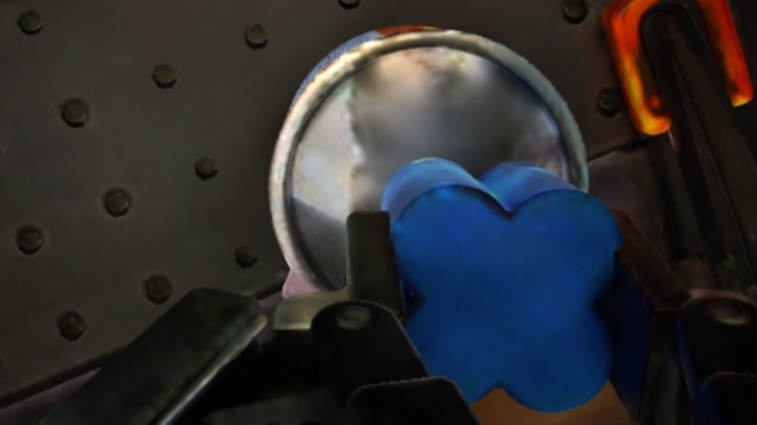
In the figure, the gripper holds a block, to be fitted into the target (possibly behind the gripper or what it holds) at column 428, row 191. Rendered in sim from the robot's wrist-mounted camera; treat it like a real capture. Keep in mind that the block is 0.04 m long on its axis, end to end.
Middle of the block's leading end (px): (471, 250)
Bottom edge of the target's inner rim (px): (425, 327)
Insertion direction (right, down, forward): [-0.01, -0.18, 0.98]
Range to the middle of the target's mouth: 19.5 cm
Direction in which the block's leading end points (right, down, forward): [0.01, -0.13, 0.99]

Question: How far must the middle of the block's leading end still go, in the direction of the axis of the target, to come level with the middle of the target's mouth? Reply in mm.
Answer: Hard to tell when looking along the axis: about 1 to 21 mm. A look from the side would help.
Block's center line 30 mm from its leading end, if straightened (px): (499, 295)
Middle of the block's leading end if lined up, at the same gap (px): (430, 194)
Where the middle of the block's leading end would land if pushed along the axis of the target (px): (468, 245)

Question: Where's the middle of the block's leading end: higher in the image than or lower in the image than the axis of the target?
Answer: Lower

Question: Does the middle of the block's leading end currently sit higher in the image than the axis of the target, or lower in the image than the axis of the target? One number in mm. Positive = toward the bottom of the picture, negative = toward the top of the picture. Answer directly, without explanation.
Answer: 11.4

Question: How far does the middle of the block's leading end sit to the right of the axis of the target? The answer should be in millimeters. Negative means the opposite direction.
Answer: 8.4

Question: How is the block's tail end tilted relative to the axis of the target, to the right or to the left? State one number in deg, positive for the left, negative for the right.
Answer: 1.4

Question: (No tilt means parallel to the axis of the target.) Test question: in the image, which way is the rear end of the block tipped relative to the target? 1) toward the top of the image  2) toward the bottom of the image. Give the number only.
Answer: 1

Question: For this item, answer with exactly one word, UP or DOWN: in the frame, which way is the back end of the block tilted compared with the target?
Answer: UP
